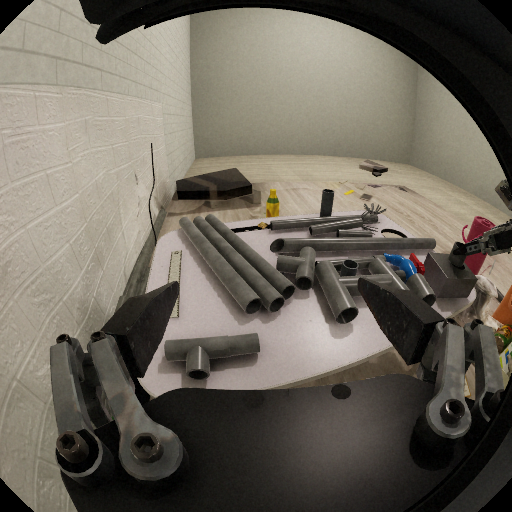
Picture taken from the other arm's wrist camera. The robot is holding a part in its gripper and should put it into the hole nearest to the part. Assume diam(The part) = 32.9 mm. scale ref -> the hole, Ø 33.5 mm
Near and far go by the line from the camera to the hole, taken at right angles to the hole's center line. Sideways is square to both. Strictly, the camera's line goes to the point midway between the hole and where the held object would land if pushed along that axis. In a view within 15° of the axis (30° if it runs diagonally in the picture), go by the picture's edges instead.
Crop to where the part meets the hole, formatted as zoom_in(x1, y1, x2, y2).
zoom_in(400, 200, 500, 300)
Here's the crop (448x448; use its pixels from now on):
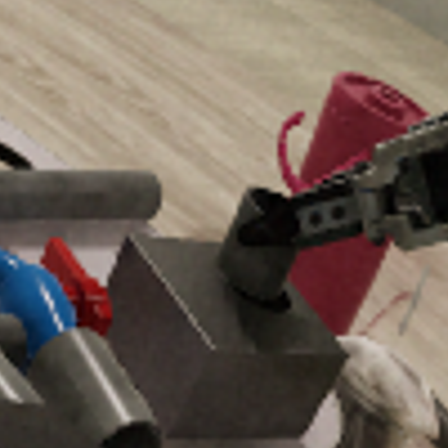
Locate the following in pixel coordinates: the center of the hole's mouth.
(259, 288)
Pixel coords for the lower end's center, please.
(248, 275)
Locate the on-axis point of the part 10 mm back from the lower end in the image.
(257, 255)
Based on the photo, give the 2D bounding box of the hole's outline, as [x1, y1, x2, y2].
[226, 265, 291, 312]
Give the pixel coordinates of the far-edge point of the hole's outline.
(265, 274)
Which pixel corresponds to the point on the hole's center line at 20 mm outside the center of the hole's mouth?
(277, 247)
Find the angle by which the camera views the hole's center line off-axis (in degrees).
67°
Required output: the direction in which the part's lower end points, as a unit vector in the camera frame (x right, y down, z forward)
[0.02, 0.82, 0.57]
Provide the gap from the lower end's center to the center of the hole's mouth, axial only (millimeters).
2.7 mm
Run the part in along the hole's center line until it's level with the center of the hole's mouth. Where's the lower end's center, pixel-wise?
(245, 280)
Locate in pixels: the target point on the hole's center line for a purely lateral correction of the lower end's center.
(261, 282)
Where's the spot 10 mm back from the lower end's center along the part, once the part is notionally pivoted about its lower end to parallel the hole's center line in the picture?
(257, 254)
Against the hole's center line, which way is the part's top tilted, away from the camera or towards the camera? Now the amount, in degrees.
Towards, 1°
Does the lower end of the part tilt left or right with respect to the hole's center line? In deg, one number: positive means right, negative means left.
-1
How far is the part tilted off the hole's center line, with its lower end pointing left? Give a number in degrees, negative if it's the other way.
1
